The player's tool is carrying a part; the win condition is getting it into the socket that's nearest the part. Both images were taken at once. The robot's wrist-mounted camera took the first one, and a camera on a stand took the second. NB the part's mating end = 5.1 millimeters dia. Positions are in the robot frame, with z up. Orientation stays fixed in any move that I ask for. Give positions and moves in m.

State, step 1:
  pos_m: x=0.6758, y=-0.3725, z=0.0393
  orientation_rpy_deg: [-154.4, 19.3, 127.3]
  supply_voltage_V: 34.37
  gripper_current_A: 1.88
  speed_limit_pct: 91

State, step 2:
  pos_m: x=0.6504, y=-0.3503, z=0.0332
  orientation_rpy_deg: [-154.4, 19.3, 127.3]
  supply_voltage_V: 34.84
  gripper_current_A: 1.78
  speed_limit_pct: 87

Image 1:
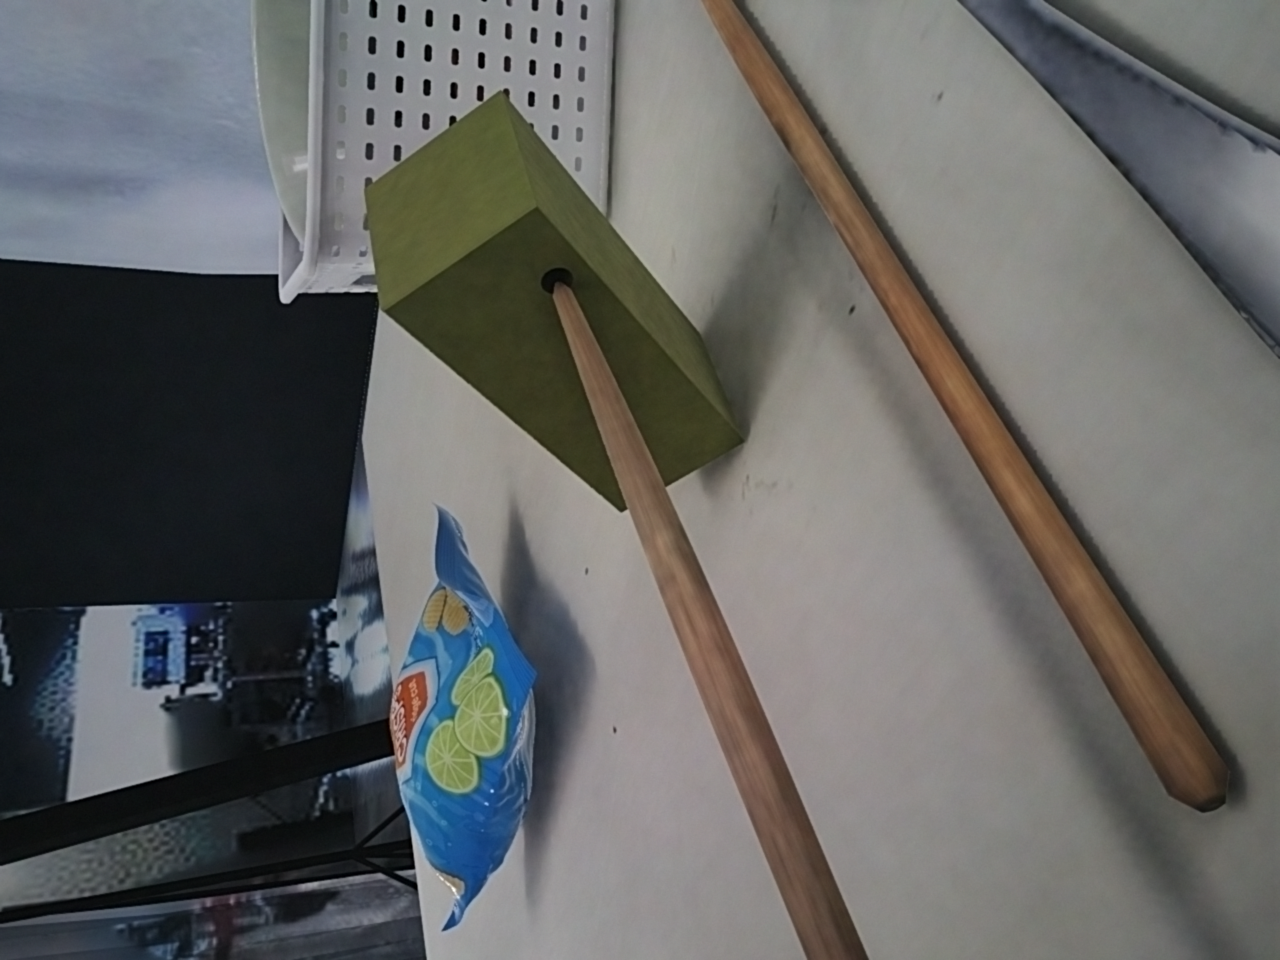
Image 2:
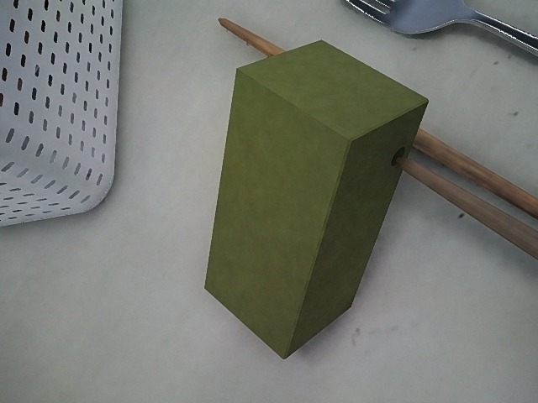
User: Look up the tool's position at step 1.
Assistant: x=0.6758, y=-0.3725, z=0.0393
